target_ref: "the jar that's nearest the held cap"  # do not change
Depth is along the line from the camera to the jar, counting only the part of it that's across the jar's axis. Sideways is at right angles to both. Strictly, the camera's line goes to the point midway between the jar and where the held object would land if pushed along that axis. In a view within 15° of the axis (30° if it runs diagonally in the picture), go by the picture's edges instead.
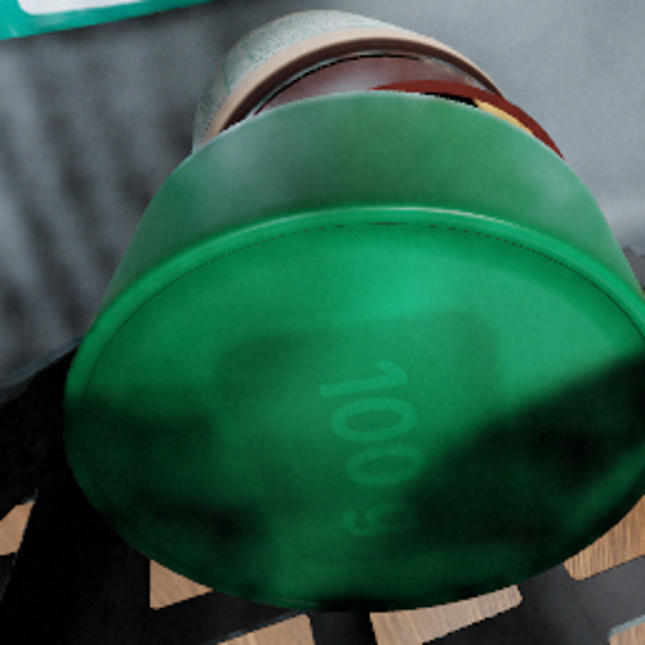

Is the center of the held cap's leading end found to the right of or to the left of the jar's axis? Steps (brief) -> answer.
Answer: Leading end at (379, 319), jar at (416, 268)
Gap along the axis ≈ 12.0 mm
Pushed straight on, it lands at (359, 281)
Its miss has a component of 54.7 px left
Scale that way ≈ 6.38 px/mm
Offset = 54.7 / 6.38 = 8.6 mm
Answer: Left
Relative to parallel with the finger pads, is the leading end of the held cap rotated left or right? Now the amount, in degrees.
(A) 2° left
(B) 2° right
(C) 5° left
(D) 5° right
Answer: A
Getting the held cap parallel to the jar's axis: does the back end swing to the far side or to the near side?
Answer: Near side
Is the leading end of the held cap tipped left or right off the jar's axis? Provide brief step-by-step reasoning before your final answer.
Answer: Leading end at (379, 319)
20 mm back along its center line: (382, 433)
If it were straight, that would be at (424, 406)
The difference has a component of 51.3 px left
At about 8.84 px/mm, that's 51.3 / 8.84 = 5.8 mm
Its back end leans asin(5.8 / 20) = 17° that way, so its leading end points right
Answer: Right
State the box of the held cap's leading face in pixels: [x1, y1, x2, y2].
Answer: [127, 92, 616, 470]
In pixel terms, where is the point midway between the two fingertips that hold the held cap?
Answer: (383, 346)
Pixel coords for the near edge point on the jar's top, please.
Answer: (322, 106)
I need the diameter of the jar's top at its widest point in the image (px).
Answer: 376 px
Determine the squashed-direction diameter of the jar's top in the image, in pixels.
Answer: 321 px
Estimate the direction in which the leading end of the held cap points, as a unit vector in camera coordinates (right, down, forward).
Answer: [-0.08, -0.57, 0.82]
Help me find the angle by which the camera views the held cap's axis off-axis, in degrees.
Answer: 41°
